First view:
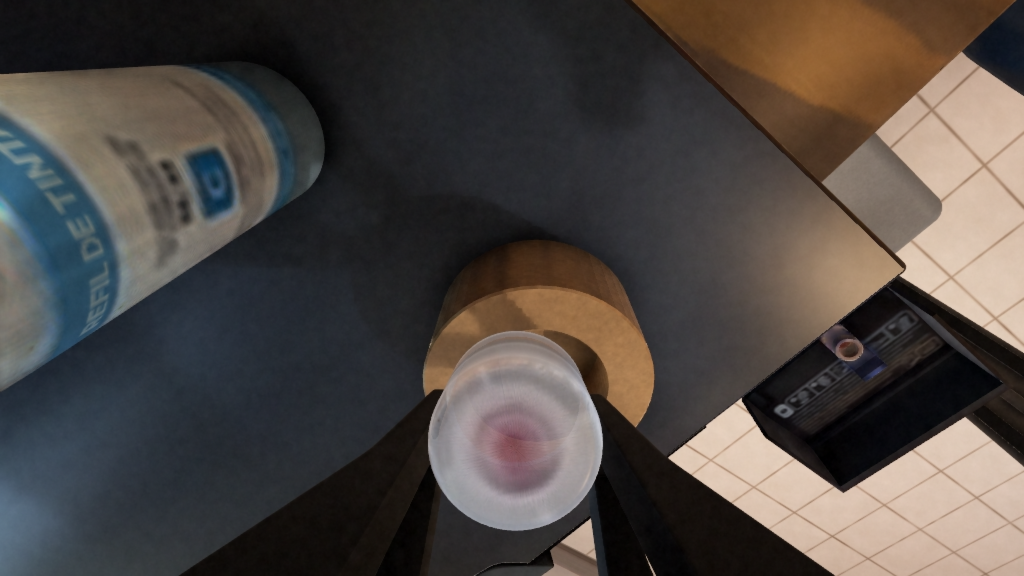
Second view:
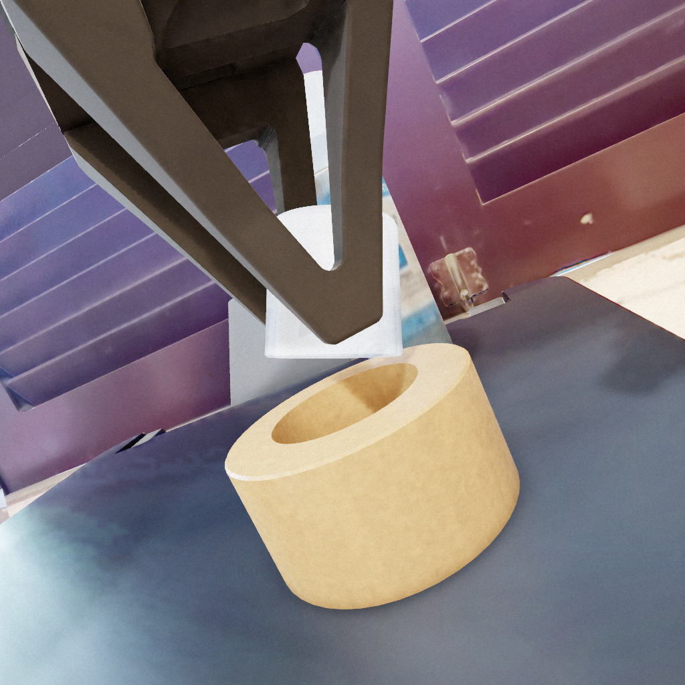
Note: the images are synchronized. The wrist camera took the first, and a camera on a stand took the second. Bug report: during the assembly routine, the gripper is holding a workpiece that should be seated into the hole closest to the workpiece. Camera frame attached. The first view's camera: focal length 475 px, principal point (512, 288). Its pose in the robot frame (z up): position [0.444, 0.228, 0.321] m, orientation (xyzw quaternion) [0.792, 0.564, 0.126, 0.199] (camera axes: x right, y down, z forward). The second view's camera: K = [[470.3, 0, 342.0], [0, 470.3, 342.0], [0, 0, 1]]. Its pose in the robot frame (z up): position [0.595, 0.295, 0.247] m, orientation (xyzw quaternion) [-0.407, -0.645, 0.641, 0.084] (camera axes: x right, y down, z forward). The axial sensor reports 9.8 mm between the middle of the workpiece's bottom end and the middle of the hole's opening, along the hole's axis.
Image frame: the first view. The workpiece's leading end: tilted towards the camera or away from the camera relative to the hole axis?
Away
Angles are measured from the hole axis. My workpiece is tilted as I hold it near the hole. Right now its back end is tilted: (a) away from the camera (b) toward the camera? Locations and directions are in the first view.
b
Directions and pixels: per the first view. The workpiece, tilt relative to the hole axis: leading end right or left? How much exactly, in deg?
Left, 1 degree
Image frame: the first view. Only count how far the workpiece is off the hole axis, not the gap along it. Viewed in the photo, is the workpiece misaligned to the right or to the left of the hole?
Left
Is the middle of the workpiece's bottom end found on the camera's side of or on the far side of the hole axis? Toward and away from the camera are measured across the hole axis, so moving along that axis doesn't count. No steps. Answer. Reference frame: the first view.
Camera's side
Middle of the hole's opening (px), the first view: (537, 389)
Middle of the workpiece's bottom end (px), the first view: (516, 399)
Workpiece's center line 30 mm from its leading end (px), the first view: (515, 440)
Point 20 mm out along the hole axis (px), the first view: (539, 442)
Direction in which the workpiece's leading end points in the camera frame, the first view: [0.02, -0.03, 1.00]
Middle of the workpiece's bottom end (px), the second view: (334, 355)
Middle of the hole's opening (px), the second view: (343, 399)
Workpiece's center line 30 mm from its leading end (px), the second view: (332, 239)
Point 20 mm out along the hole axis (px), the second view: (309, 327)
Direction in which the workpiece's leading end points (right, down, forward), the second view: [0.01, 1.00, 0.01]
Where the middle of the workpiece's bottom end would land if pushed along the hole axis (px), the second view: (349, 389)
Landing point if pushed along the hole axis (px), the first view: (517, 375)
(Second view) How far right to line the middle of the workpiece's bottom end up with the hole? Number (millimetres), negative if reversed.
-3
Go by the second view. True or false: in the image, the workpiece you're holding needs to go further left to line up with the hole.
True
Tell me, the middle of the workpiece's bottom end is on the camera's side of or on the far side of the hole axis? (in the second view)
Far side
